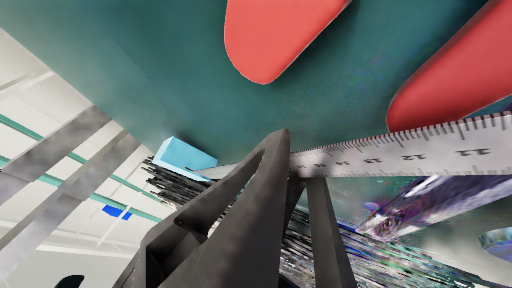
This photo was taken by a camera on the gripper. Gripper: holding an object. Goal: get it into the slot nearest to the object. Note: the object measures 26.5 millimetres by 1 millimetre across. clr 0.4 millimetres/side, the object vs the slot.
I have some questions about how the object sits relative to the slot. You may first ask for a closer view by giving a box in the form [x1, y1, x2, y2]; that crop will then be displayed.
[150, 130, 250, 230]
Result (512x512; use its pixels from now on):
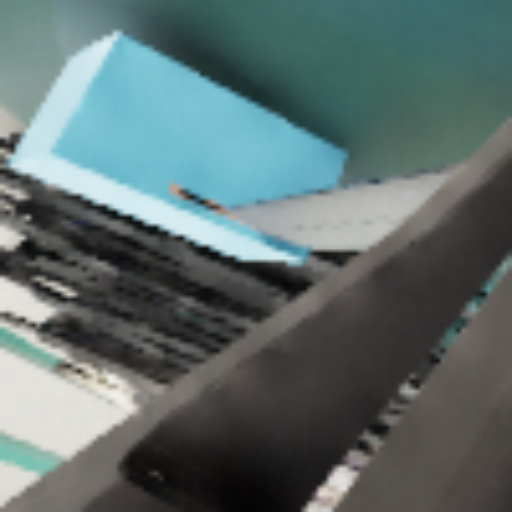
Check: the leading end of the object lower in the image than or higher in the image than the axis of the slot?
Lower
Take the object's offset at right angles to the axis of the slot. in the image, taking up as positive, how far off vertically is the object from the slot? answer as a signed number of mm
-4.8 mm
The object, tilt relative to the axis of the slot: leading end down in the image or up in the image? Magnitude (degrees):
Down, 1 degree
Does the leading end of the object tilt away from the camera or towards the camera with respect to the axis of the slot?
Away
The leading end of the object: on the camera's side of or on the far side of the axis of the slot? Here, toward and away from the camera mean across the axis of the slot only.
Far side
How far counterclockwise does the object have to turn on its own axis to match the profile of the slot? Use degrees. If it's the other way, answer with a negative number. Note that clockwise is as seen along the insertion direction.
1
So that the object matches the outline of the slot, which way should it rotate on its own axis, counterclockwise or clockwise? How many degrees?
Counterclockwise, 1 degree
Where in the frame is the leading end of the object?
[263, 229]
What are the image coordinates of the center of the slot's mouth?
[227, 212]
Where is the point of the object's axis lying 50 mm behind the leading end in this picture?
[329, 224]
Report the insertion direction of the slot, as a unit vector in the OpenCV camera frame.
[-0.71, 0.14, 0.69]
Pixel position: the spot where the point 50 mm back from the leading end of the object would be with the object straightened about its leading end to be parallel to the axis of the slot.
[366, 228]
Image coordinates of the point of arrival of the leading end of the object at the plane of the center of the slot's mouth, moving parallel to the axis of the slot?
[256, 230]
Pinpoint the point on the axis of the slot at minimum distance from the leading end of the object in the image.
[234, 212]
